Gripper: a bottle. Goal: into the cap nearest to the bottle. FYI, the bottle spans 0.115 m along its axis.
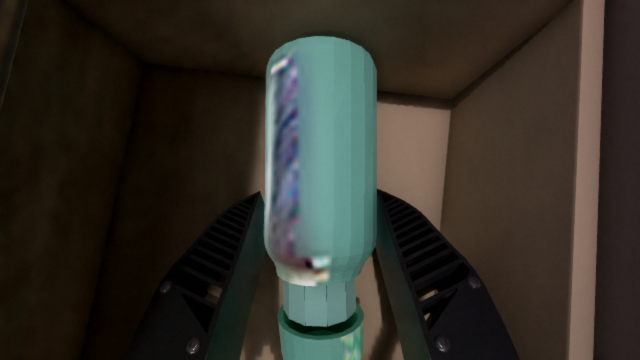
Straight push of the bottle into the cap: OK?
Yes. It's lined up and straight, so slide it straight in.

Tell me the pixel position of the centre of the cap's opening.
(320, 311)

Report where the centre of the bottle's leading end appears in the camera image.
(320, 304)

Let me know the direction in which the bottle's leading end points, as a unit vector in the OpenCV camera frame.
[0.02, 1.00, -0.05]

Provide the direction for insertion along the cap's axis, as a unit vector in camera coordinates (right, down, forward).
[0.01, 1.00, -0.06]

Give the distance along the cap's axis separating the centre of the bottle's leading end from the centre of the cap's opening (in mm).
3.1

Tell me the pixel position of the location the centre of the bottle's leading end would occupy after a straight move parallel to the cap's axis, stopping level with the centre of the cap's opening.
(320, 311)
